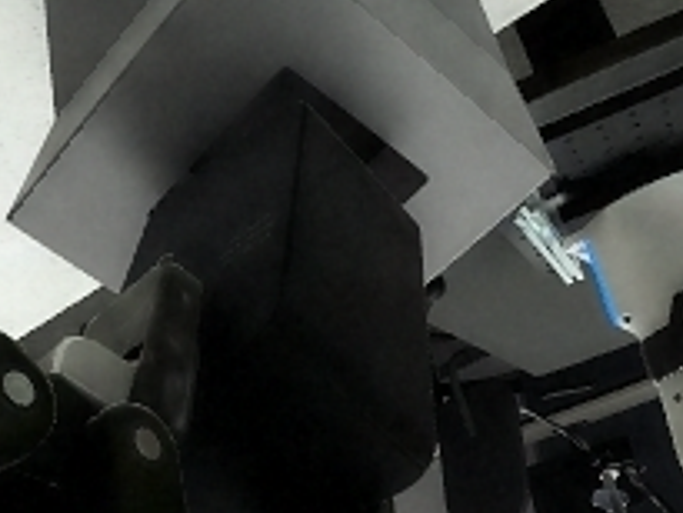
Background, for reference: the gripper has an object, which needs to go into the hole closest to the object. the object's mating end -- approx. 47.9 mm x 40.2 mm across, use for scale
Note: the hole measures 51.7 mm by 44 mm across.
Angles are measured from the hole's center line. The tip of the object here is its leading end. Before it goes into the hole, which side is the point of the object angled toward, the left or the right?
It's angled toward the right.
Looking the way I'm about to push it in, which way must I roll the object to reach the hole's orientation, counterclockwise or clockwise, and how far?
Counterclockwise, 9°.
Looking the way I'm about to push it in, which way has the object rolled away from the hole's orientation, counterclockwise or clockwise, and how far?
Clockwise, 9°.
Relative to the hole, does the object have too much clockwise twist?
Yes.
